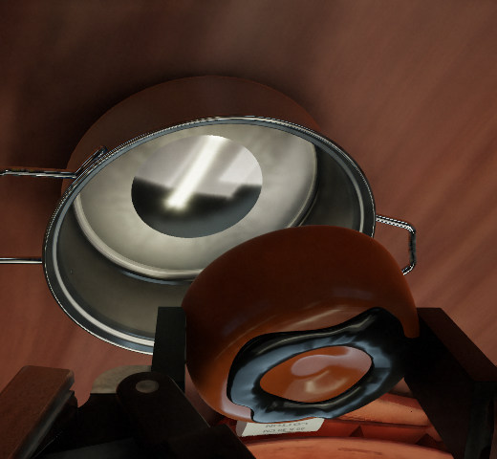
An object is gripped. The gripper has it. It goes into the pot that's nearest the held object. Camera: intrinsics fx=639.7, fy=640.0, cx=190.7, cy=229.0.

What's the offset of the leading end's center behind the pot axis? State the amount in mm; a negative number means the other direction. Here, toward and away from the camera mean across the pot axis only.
-0.3
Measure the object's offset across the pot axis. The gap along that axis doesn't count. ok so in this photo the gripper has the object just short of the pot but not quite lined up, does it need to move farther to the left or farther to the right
farther to the left
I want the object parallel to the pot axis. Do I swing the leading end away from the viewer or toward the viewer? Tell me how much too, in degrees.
Away, 4 degrees
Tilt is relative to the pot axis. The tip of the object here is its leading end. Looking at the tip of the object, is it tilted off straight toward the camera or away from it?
Toward
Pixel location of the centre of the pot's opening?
(212, 257)
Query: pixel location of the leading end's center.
(284, 293)
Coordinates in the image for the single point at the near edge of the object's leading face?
(270, 227)
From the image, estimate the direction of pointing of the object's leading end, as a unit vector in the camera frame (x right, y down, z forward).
[-0.16, -0.73, 0.67]
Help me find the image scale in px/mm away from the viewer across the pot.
2.3
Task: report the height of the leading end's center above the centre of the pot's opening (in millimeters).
20.3 mm
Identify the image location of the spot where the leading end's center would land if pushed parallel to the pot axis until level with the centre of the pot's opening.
(267, 241)
